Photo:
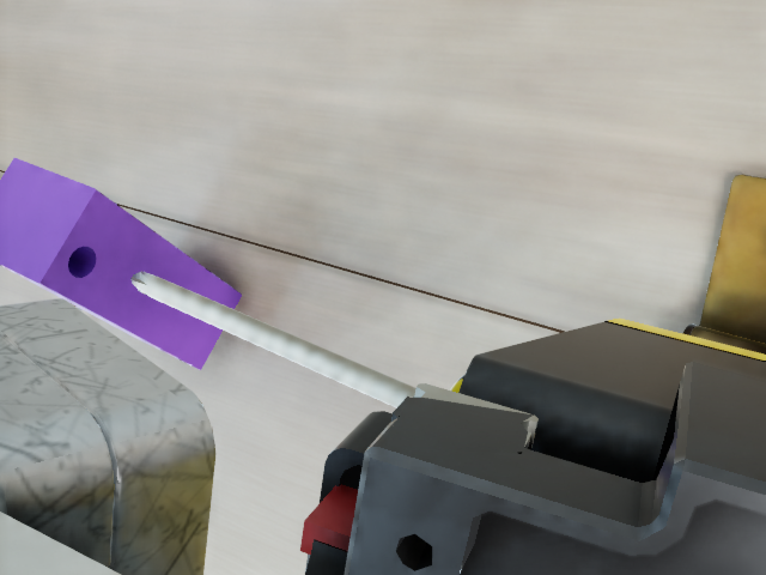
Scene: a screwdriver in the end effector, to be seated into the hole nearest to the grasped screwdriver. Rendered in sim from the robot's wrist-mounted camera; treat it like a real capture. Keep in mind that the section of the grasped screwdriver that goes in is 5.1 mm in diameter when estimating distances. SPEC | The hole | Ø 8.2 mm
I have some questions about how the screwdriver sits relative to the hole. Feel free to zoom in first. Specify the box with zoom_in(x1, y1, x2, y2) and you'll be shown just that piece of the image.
zoom_in(30, 170, 220, 360)
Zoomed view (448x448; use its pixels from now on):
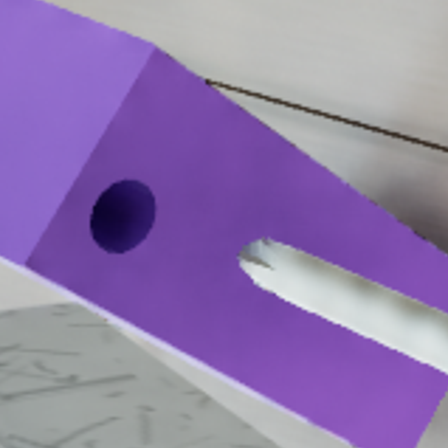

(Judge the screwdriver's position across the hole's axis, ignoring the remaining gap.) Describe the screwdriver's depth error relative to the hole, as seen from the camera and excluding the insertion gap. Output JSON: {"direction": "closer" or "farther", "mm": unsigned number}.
{"direction": "farther", "mm": 2.0}

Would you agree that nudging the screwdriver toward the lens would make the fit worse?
No

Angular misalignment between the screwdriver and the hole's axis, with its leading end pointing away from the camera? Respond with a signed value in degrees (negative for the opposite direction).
-0.6

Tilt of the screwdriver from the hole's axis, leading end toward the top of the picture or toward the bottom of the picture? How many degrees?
0.3° down

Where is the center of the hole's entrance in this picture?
[123, 216]

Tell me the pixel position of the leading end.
[243, 253]

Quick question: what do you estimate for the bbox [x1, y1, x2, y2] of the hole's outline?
[89, 179, 156, 253]

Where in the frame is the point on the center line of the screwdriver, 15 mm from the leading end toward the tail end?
[342, 297]

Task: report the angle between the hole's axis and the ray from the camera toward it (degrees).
40.7

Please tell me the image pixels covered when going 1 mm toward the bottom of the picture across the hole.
9.4

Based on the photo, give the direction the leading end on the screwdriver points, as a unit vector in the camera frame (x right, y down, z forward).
[-0.81, -0.30, 0.51]

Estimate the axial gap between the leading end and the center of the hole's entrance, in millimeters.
16.2

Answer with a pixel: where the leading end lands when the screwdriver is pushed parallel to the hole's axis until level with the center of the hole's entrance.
[144, 208]
